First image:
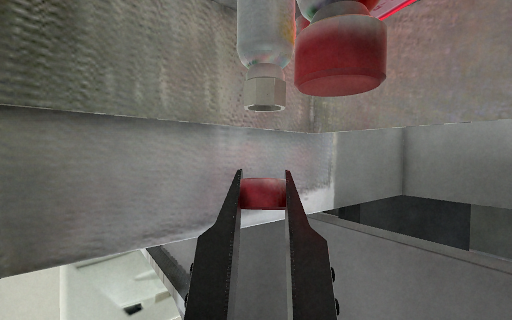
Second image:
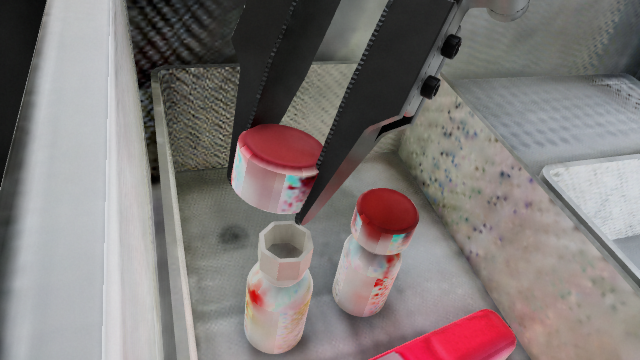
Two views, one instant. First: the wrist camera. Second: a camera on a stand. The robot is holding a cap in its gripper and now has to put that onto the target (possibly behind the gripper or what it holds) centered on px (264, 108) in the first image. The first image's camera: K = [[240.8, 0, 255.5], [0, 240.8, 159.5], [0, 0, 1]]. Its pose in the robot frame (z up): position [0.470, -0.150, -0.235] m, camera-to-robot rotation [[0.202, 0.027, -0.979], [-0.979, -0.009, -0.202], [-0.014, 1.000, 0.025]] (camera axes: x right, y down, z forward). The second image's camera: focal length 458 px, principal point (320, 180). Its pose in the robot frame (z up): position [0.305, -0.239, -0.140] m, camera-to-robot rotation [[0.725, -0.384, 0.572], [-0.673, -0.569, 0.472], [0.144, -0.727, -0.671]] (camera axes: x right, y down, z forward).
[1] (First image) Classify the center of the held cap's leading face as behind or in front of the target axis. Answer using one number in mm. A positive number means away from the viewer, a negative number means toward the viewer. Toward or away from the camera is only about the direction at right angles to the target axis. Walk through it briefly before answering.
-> The first image: leading end at (263, 180), target at (264, 108)
The second image: leading end at (274, 187), target at (286, 240)
Let g be the gap along the axis, d the offset away from the first image's camera, and s the offset to the right in the first image
s ≈ 0.0 mm
In the first image it looks 32.1 mm out along the axis: 0.98 g + 0.19 d = 32.1
In the second image it looks 13.1 mm out along the axis: 0.64 g - 0.66 d - 0.39 s = 13.1
Solving: g = 30.8 mm, d = 10.0 mm
Answer: 10.0
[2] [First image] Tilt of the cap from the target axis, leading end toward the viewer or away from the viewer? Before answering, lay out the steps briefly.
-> If it were straight, the cap would be seen about 96° from end-on
It's seen about 85° from end-on
Its rear end leans 96 - 85 = 11° toward the viewer, so its leading end points away from the viewer
Answer: away
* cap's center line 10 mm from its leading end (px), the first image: (263, 202)
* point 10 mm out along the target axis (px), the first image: (264, 132)
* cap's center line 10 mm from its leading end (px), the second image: (283, 154)
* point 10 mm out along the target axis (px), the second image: (289, 219)
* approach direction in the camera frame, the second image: [-0.14, 0.73, 0.67]
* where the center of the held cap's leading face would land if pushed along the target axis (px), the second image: (266, 259)
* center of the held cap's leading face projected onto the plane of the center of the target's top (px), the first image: (264, 112)
